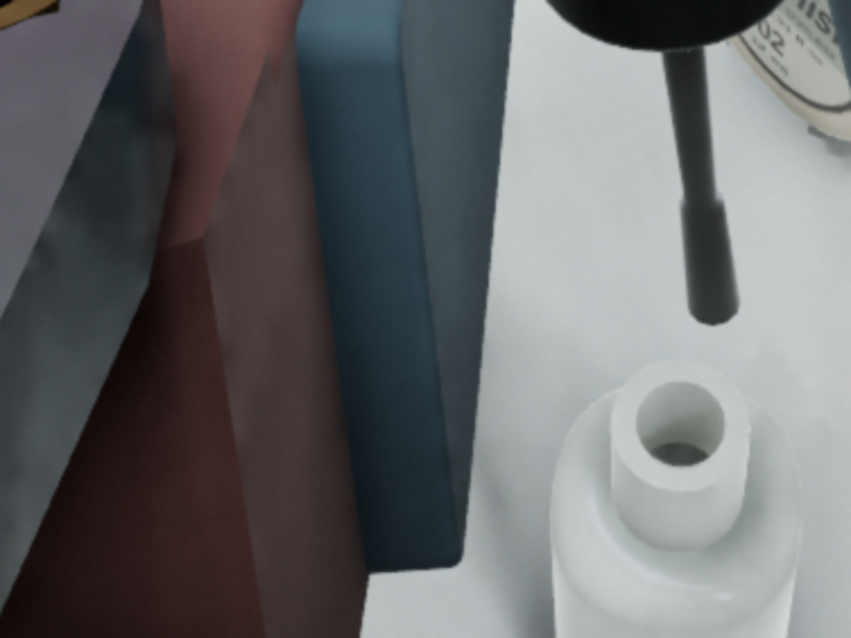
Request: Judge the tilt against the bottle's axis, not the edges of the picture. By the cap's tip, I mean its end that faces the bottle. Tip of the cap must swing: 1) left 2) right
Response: 1
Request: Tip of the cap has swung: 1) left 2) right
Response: 2
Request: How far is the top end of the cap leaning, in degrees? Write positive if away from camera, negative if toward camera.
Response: +3°
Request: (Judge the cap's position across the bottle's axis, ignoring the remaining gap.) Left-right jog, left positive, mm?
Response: 2.0 mm
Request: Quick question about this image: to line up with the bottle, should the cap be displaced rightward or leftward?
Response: It should be displaced leftward.
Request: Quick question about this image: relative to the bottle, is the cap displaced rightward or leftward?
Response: It's displaced rightward.
